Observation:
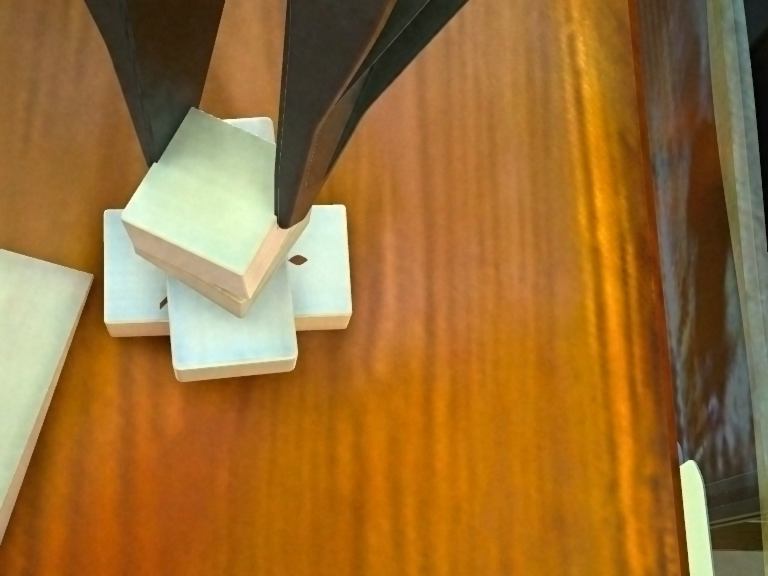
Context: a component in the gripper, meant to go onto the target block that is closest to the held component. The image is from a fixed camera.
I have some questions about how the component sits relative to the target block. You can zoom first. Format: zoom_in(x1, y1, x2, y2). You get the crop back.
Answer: zoom_in(30, 40, 400, 410)
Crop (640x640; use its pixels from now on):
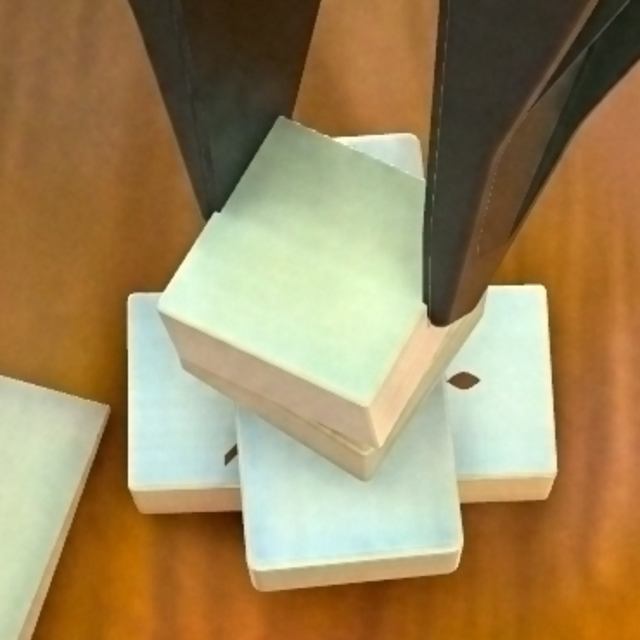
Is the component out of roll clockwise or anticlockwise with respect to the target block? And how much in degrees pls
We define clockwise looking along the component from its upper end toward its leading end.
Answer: anticlockwise, 4.4°
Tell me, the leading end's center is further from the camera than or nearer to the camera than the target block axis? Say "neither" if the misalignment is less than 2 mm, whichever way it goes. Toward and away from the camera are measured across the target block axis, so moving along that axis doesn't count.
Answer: nearer
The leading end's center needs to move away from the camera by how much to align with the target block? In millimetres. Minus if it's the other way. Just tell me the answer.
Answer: +3
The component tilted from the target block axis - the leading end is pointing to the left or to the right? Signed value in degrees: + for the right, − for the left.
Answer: +5.9
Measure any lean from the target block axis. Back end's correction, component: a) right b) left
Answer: a
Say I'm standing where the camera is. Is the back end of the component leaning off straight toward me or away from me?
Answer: Away
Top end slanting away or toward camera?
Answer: away
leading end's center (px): [334, 306]
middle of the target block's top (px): [333, 302]
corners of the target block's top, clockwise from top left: [298, 152], [495, 272], [370, 458], [166, 333]
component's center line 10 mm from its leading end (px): [325, 272]
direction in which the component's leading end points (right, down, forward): [-0.01, 0.36, 0.93]
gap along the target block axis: 7 mm
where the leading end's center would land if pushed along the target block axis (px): [335, 324]
